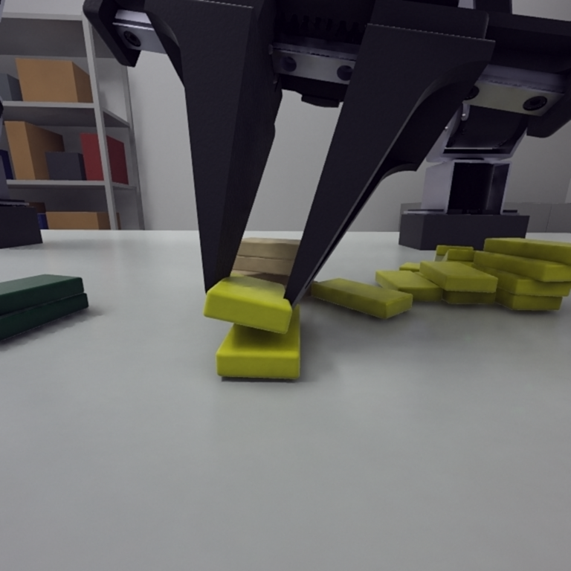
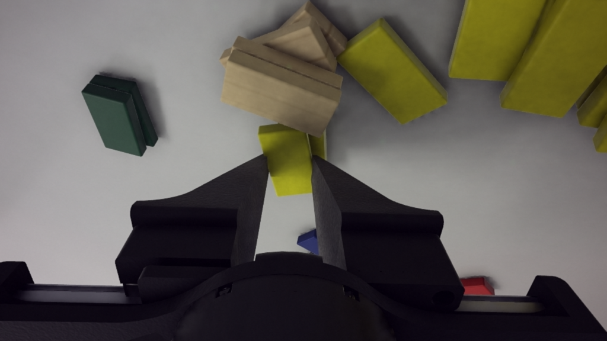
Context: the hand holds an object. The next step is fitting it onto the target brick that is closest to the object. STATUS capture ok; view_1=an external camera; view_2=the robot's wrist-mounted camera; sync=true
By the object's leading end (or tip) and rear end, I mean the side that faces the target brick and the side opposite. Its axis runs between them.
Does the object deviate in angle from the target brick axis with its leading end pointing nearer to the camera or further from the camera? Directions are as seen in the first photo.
Nearer
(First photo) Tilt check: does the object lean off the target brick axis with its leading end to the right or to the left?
Left
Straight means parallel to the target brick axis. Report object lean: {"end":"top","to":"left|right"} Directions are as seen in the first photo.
{"end":"top","to":"right"}
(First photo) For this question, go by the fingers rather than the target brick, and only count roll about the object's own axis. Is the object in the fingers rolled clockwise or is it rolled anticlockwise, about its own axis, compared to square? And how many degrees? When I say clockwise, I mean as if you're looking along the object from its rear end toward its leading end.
12° anticlockwise
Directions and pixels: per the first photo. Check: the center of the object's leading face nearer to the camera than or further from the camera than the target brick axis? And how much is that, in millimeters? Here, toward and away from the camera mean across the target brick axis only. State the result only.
1.4 mm further
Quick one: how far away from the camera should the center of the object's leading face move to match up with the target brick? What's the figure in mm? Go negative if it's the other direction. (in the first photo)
-1.4
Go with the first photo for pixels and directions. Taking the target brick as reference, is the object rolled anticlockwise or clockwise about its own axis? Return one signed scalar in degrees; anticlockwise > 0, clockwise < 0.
7
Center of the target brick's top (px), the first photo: (265, 322)
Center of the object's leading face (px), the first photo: (249, 307)
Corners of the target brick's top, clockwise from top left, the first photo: (245, 301), (300, 303), (297, 355), (211, 351)
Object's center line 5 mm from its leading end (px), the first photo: (253, 292)
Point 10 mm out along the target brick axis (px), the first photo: (265, 292)
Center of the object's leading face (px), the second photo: (290, 156)
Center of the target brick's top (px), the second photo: (302, 151)
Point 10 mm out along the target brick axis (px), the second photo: (297, 166)
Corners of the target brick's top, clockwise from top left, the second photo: (276, 118), (323, 123), (324, 179), (284, 173)
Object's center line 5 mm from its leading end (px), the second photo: (289, 163)
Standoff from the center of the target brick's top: 4.6 mm
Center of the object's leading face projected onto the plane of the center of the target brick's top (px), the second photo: (292, 149)
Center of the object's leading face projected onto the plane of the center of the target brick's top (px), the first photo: (250, 321)
